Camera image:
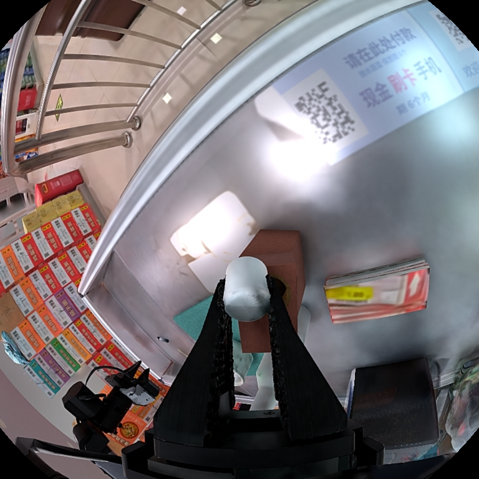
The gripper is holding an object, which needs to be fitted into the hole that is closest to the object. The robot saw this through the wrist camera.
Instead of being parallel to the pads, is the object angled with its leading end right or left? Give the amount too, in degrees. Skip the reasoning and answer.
0.1 degrees left
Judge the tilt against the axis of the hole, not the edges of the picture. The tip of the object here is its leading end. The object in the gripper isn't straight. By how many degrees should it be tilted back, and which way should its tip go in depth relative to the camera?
18.5°, tip away from the camera
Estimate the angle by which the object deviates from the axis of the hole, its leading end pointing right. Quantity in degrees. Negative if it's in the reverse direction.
-10.3
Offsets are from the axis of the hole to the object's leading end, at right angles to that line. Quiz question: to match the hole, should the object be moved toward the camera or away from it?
Away from it
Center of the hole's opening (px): (267, 295)
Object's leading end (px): (246, 273)
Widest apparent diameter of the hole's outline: 41 px
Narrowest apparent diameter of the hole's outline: 37 px
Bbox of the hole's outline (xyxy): [247, 276, 287, 313]
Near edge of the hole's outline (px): (271, 276)
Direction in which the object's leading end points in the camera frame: [0.03, -0.47, 0.88]
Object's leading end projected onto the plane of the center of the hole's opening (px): (248, 270)
